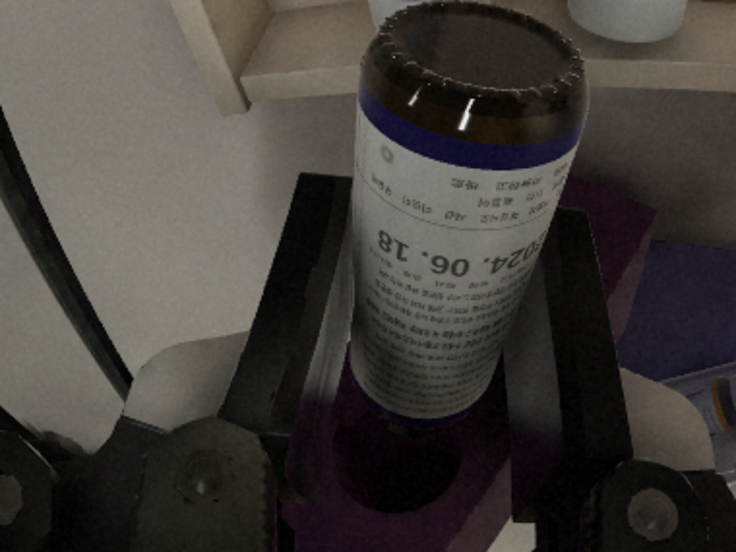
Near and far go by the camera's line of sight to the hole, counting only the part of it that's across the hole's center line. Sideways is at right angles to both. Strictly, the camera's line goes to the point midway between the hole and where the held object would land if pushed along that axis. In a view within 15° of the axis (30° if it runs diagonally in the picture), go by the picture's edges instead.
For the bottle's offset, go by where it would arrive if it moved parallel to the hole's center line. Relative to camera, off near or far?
Far

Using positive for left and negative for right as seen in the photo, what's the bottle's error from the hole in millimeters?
-7.5 mm

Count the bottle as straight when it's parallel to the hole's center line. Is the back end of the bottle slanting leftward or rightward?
It slants rightward.

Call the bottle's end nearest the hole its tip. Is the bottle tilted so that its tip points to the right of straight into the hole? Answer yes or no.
no
